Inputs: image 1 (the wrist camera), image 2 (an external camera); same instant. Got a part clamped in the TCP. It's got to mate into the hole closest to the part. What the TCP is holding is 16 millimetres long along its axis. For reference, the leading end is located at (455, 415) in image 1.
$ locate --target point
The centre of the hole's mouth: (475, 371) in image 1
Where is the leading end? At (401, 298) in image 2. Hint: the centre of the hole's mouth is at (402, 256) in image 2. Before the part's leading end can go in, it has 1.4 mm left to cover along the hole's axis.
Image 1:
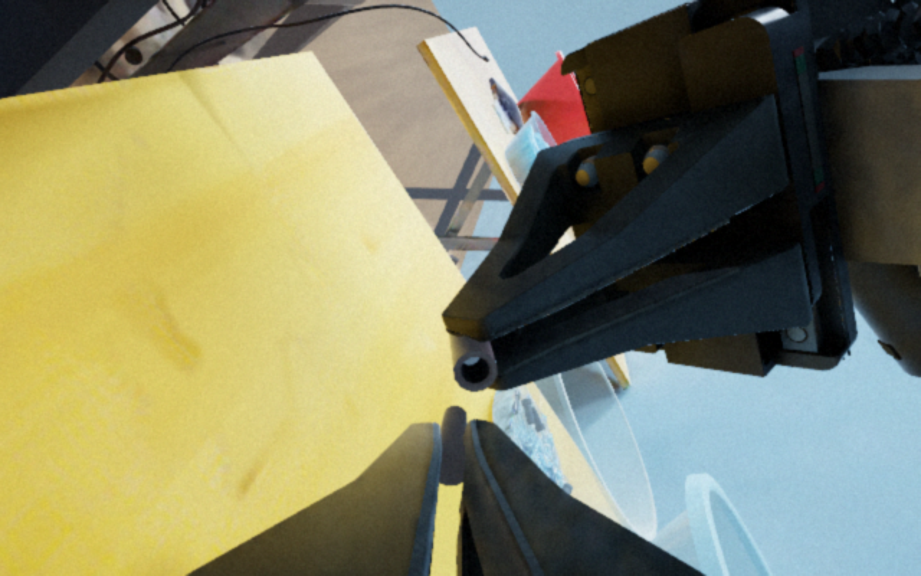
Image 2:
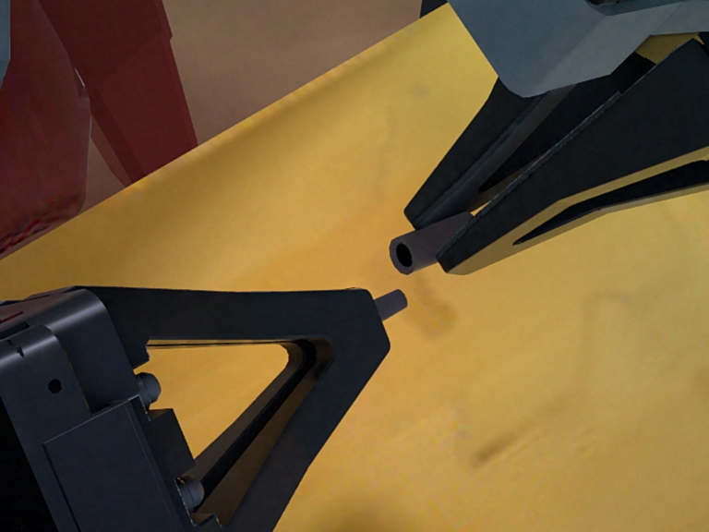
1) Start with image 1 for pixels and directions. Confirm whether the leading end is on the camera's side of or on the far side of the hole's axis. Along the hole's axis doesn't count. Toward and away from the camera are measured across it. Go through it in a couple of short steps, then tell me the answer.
Image 1: leading end at (455, 415), hole at (475, 371)
Image 2: leading end at (401, 298), hole at (402, 256)
Let g be the gap along the axis, d the offset away from image 1's camera, and s the offset to the right in image 1
s ≈ -4.9 mm
In image 1 it looks 7.6 mm out along the axis: 0.4 g + 0.91 d + 0.05 s = 7.6
In image 2 it looks 3.5 mm out along the axis: 0.81 g - 0.06 d - 0.58 s = 3.5
Solving: g = 1.4 mm, d = 8.0 mm
Answer: Far side
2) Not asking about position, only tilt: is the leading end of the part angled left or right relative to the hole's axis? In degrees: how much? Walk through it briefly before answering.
Leading end at (455, 415)
10 mm back along its center line: (452, 447)
If it were straight, that would be at (457, 443)
The difference has a component of 5.6 px left
At about 5.71 px/mm, that's 5.6 / 5.71 = 1.0 mm
Its tail end leans asin(1.0 / 10) = 6° that way, so its leading end points right
Answer: 6° right
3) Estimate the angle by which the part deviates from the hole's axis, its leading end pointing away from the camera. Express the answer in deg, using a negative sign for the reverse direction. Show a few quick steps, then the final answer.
If it were straight, the part would be seen about 28° from end-on
It's seen about 33° from end-on
Its tail end leans 33 - 28 = 5° away from the camera, so its leading end points towards the camera
Answer: -5
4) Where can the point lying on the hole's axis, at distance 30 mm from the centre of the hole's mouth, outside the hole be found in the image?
(490, 458)
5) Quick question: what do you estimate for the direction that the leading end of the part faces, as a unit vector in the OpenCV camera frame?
[0.05, -0.35, 0.94]
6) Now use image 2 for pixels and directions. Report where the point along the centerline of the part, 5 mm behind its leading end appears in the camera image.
(382, 308)
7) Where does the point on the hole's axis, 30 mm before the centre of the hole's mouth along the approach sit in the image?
(290, 298)
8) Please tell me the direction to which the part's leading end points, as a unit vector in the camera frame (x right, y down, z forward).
[0.78, -0.39, 0.48]
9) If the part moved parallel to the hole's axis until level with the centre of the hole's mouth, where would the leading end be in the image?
(406, 296)
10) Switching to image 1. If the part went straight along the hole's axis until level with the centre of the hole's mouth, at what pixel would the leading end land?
(455, 412)
